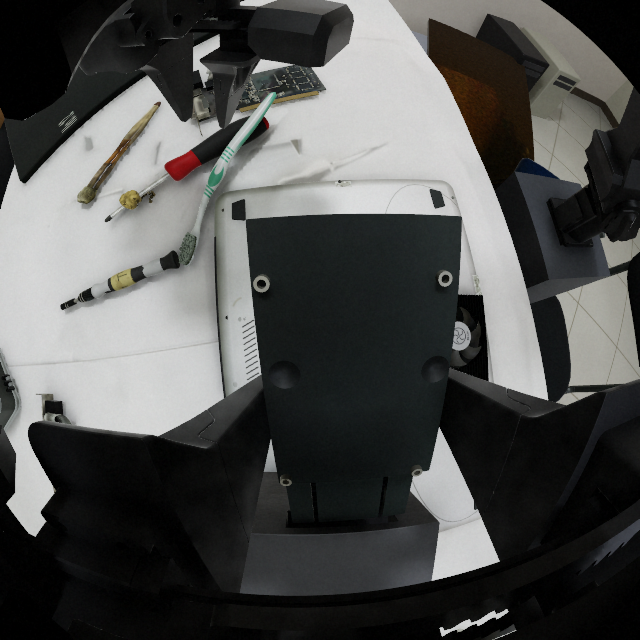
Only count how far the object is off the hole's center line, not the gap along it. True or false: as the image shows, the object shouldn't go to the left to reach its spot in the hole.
False
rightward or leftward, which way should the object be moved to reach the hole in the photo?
leftward
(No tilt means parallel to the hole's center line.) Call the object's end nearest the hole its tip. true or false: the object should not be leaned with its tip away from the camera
true
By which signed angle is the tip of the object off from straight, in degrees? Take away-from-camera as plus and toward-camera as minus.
+28°
